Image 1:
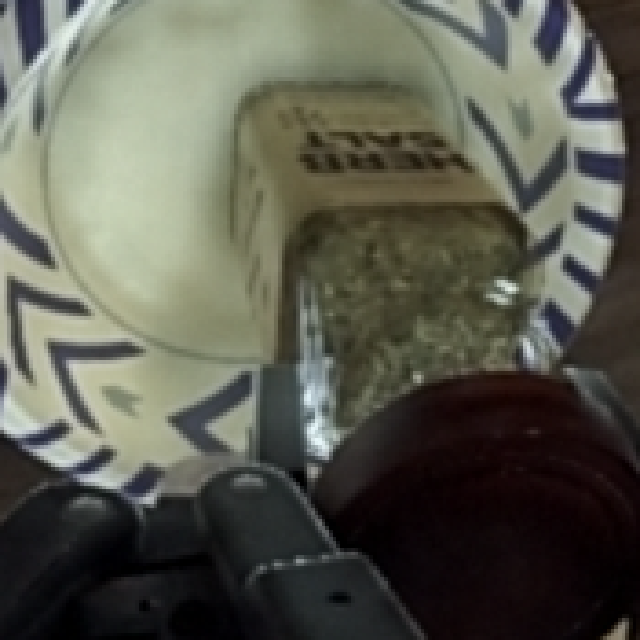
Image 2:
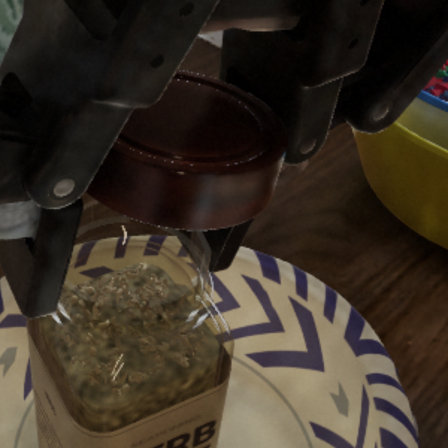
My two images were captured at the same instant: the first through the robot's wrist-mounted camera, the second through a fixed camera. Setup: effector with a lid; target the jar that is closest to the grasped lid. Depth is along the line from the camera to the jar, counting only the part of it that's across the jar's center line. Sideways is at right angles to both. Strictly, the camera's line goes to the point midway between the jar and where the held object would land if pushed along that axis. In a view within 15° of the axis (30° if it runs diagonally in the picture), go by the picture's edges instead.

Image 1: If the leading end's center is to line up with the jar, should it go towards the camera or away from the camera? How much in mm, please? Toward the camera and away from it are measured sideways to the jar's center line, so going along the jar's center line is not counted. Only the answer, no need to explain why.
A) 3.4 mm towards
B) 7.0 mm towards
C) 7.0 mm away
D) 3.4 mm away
C

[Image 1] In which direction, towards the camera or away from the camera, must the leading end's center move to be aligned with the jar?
away

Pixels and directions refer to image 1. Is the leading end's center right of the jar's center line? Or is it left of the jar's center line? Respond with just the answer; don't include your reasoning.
left

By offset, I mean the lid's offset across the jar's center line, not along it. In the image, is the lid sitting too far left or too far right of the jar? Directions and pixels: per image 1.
Left

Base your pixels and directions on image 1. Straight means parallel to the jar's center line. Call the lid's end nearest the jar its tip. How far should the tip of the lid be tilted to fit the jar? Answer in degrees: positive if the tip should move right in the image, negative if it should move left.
-8°

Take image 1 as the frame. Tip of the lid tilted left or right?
Right

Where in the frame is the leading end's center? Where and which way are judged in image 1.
(474, 510)

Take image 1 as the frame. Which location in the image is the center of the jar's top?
(456, 428)

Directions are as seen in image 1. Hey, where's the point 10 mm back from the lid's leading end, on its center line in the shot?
(487, 563)

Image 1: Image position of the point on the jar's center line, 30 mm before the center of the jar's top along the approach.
(526, 561)

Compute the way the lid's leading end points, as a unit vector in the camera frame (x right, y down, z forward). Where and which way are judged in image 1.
[-0.02, -0.42, 0.91]

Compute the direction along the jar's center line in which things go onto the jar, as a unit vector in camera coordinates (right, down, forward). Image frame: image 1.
[-0.16, -0.41, 0.90]

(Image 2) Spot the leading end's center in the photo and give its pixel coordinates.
(168, 166)

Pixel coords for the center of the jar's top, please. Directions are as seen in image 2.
(128, 247)

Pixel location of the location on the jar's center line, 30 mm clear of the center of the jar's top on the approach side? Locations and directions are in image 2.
(132, 139)

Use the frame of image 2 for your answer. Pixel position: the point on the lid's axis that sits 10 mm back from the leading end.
(177, 124)

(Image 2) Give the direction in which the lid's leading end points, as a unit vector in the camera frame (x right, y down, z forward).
[-0.12, 0.82, 0.56]

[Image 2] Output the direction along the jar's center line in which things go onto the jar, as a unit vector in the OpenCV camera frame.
[0.00, 0.78, 0.63]

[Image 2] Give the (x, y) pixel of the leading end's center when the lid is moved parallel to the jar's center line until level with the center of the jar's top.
(161, 252)

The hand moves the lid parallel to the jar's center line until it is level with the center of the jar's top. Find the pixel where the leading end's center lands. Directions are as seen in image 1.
(422, 405)

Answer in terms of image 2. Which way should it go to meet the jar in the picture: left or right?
Left

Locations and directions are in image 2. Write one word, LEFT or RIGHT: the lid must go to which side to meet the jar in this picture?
LEFT
